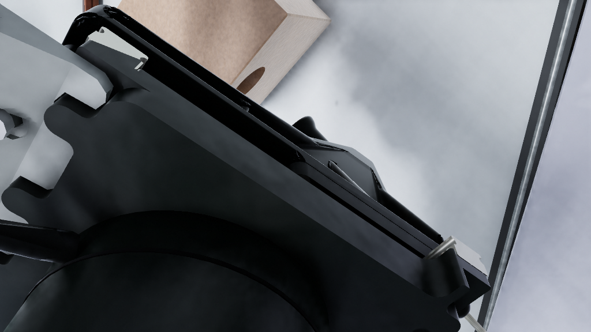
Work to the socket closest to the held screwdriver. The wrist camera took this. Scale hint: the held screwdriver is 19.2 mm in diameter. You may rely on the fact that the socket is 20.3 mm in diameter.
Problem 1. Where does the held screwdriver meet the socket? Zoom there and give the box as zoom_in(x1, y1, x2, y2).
zoom_in(170, 60, 310, 200)
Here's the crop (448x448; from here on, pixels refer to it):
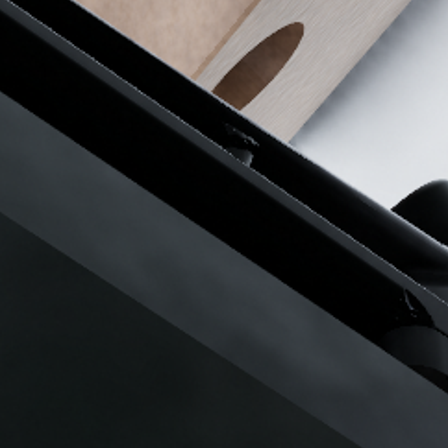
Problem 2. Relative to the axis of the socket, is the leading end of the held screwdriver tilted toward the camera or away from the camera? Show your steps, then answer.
If it were straight, the held screwdriver would be seen about 84° from end-on
It's seen about 79° from end-on
Its rear end leans 84 - 79 = 5° toward the camera, so its leading end points away from the camera
Answer: away
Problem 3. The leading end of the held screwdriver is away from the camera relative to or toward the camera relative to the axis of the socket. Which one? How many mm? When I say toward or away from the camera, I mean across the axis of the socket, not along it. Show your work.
Leading end at [388, 223], socket at [248, 78]
Gap along the axis ≈ 27.3 mm
Pushed straight in, it lands at [239, 73]
Its miss has a component of 10.6 px toward the camera
Scale that way ≈ 1.9 px/mm
Offset = 10.6 / 1.9 = 5.6 mm
Answer: toward, 5.6 mm
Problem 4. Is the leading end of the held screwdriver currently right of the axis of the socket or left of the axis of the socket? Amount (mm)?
left, 0.4 mm
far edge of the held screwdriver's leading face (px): [397, 233]
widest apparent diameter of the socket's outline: 153 px
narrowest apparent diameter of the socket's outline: 37 px
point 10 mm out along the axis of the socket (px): [301, 132]
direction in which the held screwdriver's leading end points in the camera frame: [-0.68, -0.72, 0.13]
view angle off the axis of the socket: 76 deg
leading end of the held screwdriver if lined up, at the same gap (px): [393, 225]
